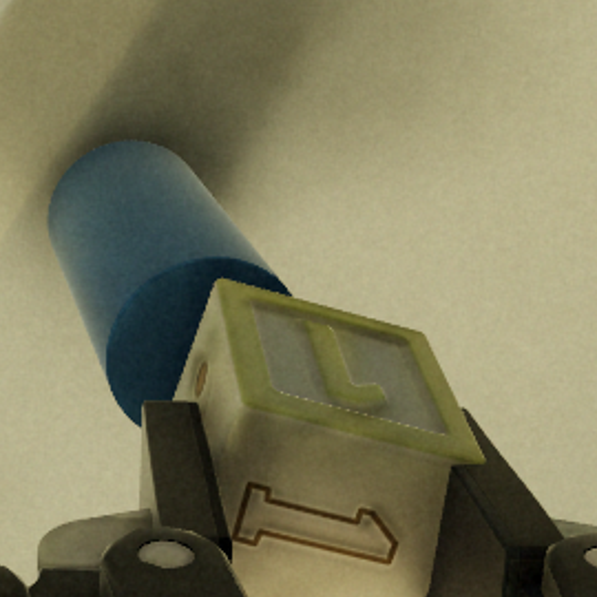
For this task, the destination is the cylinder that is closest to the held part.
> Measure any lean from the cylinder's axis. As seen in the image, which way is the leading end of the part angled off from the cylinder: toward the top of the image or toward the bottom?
top

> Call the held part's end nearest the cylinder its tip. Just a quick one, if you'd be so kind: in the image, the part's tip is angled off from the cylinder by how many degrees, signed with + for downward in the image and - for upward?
-4°

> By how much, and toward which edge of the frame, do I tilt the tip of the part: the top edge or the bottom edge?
4° toward the bottom edge

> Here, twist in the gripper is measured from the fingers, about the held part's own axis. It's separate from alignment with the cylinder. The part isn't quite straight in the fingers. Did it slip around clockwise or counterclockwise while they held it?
It slipped around clockwise, 14 degrees.

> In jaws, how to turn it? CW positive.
-14°

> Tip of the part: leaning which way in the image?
Right

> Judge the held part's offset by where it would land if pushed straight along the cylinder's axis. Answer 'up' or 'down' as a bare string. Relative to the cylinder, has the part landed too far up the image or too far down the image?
down

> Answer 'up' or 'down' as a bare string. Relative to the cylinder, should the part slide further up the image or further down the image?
up

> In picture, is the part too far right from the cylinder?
Yes

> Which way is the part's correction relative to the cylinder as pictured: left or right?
Left
